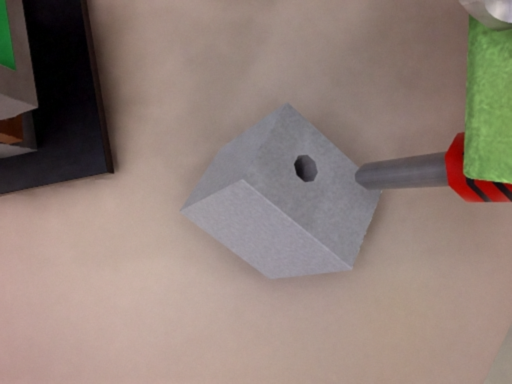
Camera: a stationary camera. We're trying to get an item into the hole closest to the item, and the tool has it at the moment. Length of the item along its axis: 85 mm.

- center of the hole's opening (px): (306, 168)
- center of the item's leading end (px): (361, 176)
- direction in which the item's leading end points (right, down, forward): [-0.36, 0.02, 0.93]
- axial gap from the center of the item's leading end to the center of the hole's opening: 18 mm
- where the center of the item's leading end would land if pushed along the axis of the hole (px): (323, 190)
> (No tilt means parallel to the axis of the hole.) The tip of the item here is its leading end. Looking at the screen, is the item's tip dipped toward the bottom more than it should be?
No
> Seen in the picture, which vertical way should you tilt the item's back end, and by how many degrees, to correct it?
Up, 8°
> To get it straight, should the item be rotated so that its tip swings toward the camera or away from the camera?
Toward the camera
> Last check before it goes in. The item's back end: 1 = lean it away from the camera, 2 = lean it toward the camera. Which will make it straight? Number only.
1
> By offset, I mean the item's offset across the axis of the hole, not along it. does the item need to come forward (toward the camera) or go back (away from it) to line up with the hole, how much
forward, 3 mm
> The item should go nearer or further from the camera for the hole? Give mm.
Nearer, 3 mm.
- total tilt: 16°
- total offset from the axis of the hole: 10 mm
